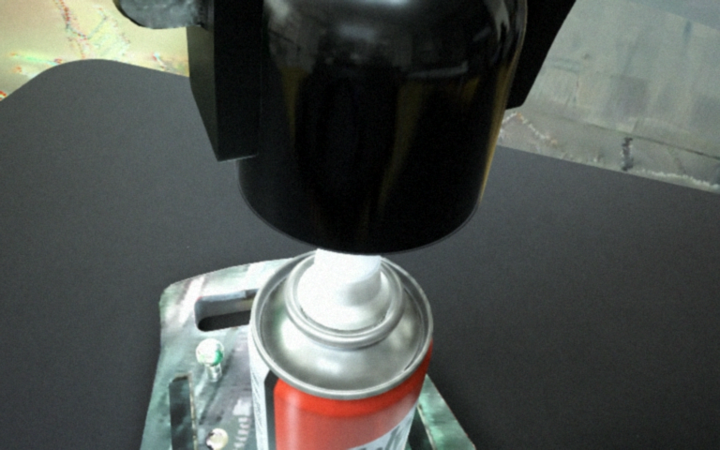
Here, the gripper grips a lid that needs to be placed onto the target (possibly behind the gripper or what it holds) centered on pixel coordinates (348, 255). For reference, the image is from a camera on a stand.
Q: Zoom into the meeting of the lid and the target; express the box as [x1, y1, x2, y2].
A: [100, 0, 510, 410]
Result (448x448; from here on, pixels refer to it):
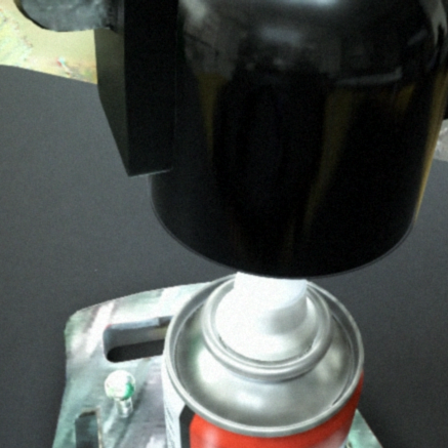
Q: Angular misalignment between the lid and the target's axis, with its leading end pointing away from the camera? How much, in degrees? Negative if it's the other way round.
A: -2
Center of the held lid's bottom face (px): (284, 185)
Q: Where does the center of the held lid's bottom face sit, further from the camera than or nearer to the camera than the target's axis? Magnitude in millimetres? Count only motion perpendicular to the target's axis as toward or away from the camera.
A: Nearer, 0.3 mm
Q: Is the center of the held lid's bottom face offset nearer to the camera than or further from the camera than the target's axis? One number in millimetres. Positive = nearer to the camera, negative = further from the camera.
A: 0.3
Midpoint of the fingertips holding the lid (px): (287, 123)
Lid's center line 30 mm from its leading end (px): (298, 39)
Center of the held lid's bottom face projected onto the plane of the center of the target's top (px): (274, 280)
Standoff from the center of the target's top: 27.3 mm
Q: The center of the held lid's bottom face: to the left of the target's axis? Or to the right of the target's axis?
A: Right
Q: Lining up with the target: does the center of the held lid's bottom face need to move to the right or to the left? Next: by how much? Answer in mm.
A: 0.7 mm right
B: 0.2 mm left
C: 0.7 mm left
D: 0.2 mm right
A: C
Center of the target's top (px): (271, 279)
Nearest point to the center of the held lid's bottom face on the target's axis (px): (281, 184)
